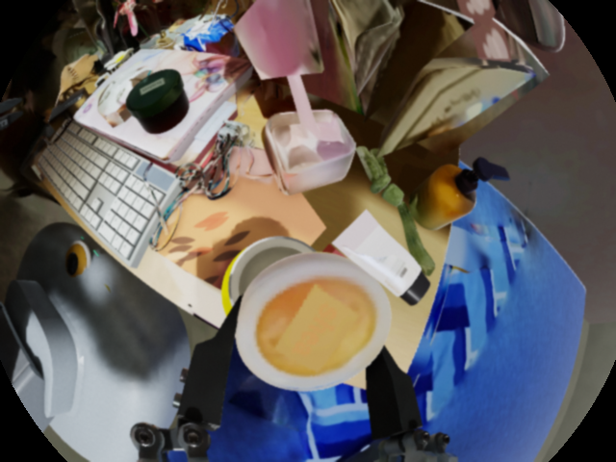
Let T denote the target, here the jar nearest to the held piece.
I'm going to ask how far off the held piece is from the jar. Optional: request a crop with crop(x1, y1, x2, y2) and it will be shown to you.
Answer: crop(220, 210, 470, 460)
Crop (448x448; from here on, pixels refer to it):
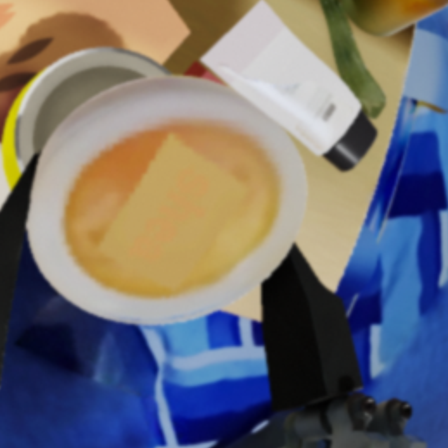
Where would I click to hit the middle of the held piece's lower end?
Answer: (163, 198)
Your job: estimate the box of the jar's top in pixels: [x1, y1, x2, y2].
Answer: [15, 48, 199, 230]
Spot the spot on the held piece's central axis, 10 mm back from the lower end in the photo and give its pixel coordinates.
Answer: (171, 219)
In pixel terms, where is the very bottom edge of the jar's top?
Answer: (106, 231)
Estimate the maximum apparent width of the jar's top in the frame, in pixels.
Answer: 188
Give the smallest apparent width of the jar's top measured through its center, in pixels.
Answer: 182
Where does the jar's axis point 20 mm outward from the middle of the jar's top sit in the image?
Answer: (104, 136)
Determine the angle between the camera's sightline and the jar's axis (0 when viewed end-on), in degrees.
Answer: 2
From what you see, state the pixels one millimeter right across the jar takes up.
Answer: 3.1
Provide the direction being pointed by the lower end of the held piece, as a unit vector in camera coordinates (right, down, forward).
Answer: [-0.18, -0.17, 0.97]
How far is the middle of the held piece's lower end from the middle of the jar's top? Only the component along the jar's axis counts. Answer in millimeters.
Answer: Can't tell exactly from nearly end-on: probably 19 to 33 mm. A side view would help.
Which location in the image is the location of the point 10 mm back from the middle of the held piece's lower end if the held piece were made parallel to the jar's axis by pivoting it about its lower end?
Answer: (168, 203)
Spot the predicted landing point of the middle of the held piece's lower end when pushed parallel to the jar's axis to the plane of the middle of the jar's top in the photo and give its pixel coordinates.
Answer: (155, 190)
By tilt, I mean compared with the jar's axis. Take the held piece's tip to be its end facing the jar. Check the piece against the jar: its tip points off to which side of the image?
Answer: Left
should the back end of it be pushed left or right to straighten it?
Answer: left
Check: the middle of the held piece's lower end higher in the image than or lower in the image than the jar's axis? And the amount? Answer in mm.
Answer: 16.9 mm lower
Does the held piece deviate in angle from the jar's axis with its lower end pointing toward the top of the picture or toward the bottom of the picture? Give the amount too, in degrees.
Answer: 26° up
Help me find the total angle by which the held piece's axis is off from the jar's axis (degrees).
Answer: 26
